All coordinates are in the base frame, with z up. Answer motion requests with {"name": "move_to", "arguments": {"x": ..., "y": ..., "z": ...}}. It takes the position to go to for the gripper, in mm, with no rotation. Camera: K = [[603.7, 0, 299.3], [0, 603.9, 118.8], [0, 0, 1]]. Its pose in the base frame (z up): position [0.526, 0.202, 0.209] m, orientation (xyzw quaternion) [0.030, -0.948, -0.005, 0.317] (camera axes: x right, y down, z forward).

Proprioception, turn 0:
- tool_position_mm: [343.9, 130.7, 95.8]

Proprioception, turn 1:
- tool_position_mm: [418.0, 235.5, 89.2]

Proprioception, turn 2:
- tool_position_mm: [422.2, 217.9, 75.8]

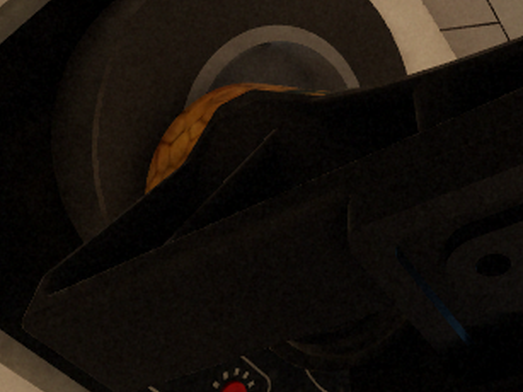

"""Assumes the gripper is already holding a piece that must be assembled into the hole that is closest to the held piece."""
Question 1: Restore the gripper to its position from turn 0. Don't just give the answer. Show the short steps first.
Now at [422.2, 217.9, 75.8]
Move by [-78.3, -87.2, 20.0]
x: 422.2 - 78.3 = 343.9
y: 217.9 - 87.2 = 130.7
z: 75.8 + 20.0 = 95.8
Final answer: {"name": "move_to", "arguments": {"x": 343.9, "y": 130.7, "z": 95.8}}
